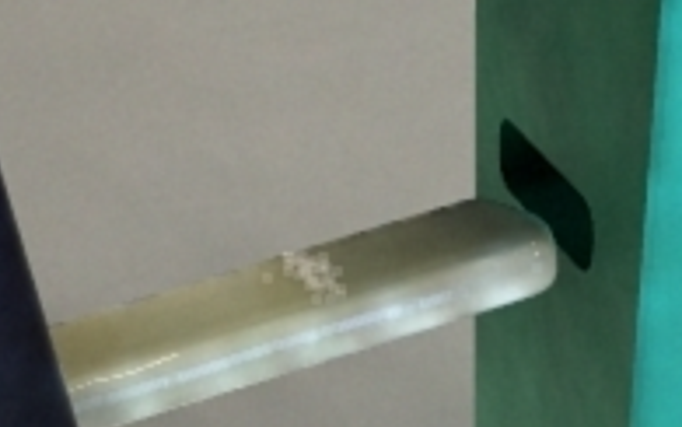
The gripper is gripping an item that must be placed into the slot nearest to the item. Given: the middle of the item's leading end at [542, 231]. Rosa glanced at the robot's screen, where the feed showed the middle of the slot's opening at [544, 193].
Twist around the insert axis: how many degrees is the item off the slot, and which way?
12°, counterclockwise

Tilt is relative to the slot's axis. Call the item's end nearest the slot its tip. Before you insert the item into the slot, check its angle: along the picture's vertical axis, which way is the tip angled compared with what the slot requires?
Up

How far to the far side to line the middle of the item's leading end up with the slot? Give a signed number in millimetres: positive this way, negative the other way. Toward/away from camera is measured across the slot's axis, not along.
1

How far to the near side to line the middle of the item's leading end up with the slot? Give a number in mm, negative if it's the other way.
-1

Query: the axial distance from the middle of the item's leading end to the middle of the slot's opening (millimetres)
1 mm

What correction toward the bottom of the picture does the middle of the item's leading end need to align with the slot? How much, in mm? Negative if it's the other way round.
-2

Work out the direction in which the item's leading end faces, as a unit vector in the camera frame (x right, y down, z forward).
[0.87, -0.33, 0.36]

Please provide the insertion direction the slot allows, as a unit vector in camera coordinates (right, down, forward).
[0.89, -0.26, 0.38]

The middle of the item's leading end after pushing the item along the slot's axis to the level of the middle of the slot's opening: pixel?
[560, 227]

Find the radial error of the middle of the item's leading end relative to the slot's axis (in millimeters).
3 mm
